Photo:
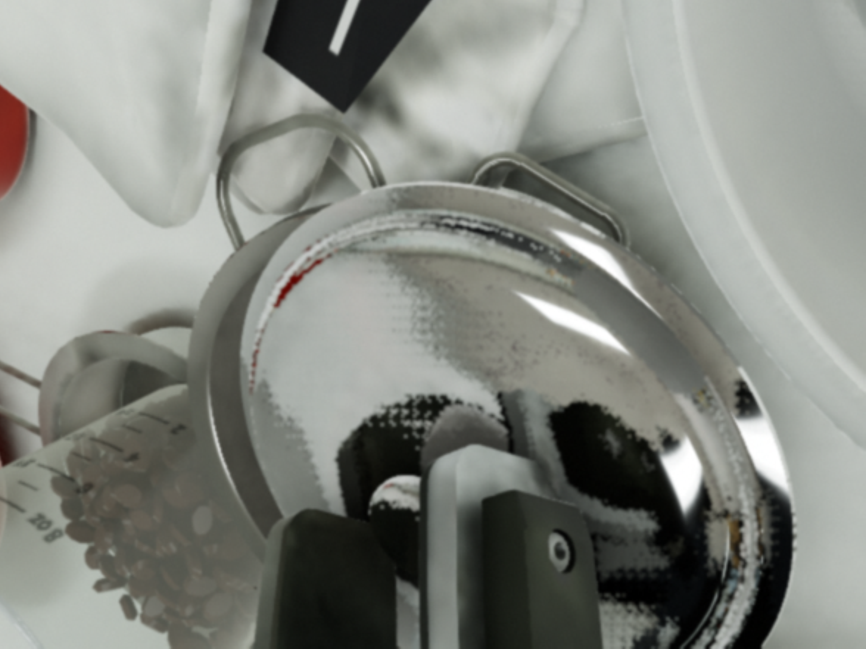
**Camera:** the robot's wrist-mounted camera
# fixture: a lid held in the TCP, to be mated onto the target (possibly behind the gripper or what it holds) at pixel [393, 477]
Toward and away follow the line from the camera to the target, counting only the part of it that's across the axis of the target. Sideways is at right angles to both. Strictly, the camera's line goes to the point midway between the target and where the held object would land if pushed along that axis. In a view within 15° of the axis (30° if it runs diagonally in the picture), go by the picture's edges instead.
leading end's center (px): x=470, y=469
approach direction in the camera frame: [0.51, -0.37, 0.78]
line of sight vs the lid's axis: 44 degrees
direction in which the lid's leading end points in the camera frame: [0.53, -0.37, 0.76]
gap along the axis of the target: 3.4 mm
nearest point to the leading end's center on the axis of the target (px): x=383, y=487
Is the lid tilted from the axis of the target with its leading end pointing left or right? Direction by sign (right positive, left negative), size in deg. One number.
1
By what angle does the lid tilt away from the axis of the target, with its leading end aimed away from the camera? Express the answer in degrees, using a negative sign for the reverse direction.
-1
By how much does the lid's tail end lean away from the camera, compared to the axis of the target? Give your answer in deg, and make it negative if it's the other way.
1
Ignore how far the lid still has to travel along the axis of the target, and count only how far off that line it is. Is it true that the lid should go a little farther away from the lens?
Yes
